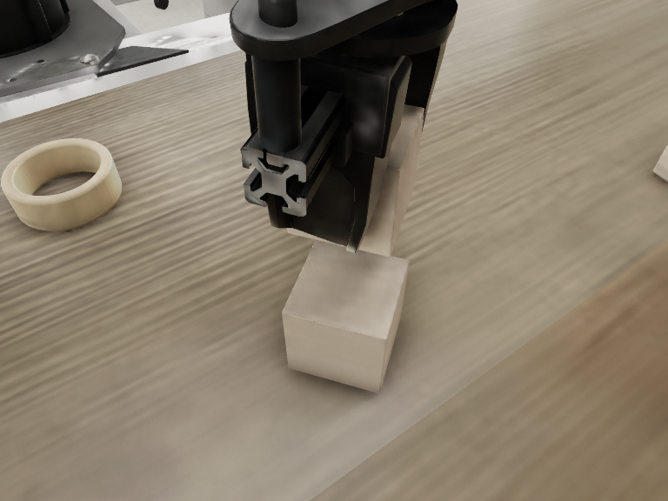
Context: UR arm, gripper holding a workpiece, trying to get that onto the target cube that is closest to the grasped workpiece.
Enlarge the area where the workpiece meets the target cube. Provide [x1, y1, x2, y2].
[150, 120, 470, 440]
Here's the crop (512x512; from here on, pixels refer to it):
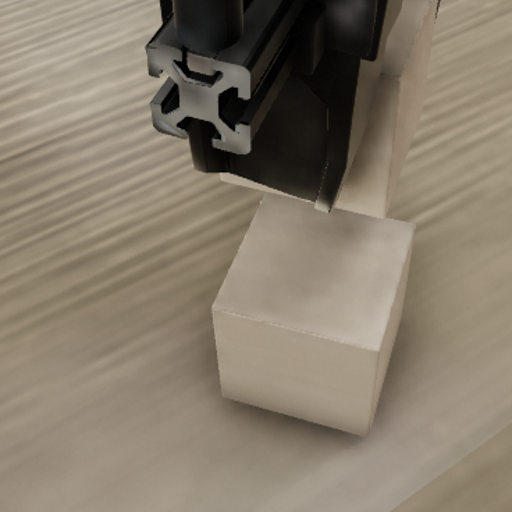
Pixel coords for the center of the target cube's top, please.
(318, 263)
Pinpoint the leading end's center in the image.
(325, 145)
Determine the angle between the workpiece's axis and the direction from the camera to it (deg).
48°
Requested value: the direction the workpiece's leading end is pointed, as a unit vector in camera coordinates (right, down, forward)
[0.00, 0.69, 0.72]
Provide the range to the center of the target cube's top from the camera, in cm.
14.4 cm
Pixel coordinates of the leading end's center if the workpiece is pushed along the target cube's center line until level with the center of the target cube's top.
(323, 191)
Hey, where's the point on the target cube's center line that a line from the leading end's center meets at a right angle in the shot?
(319, 218)
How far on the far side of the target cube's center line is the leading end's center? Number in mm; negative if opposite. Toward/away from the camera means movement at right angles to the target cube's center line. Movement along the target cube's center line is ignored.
+17
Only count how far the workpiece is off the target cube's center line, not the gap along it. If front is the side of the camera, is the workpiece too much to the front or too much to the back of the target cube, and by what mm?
Too much to the back, 17 mm.
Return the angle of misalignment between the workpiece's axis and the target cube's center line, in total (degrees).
0°
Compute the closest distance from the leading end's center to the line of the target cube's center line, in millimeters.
17 mm
